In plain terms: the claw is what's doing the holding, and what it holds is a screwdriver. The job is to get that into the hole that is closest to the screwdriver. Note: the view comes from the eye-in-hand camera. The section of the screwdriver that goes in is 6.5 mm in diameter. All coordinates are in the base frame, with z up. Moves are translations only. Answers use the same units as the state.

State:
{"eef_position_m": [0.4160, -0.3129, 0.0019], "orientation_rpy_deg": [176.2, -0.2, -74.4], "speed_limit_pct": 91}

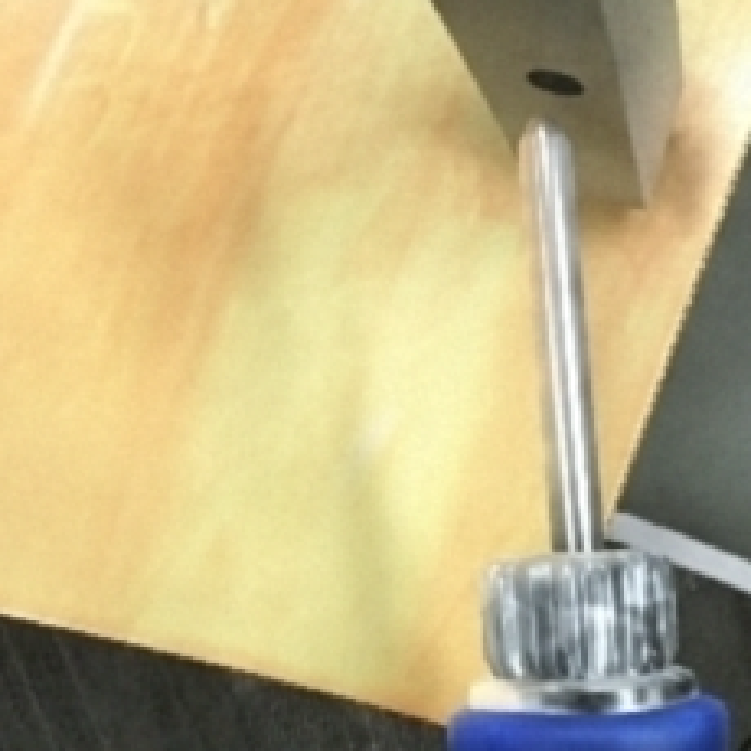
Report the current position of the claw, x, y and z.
[0.4160, -0.3129, 0.0019]
